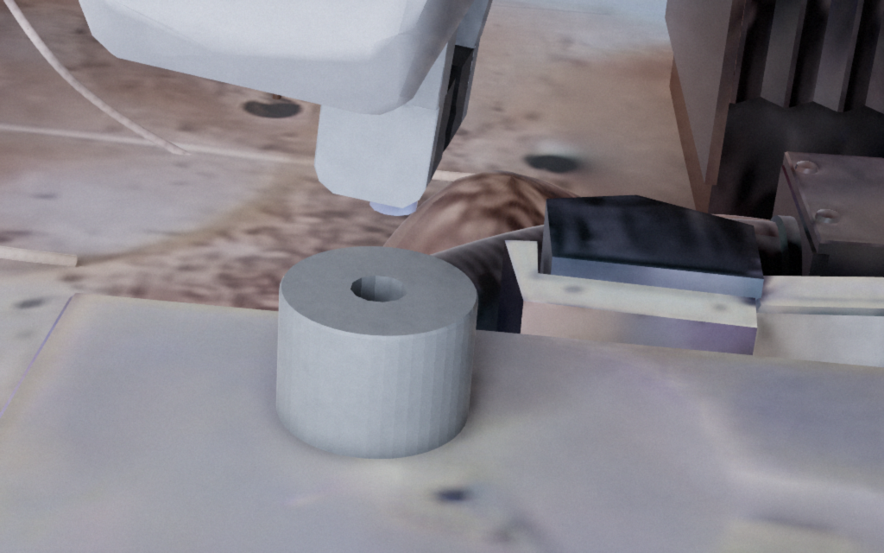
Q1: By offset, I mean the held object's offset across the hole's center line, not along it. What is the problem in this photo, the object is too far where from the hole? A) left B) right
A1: B

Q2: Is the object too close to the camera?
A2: No.
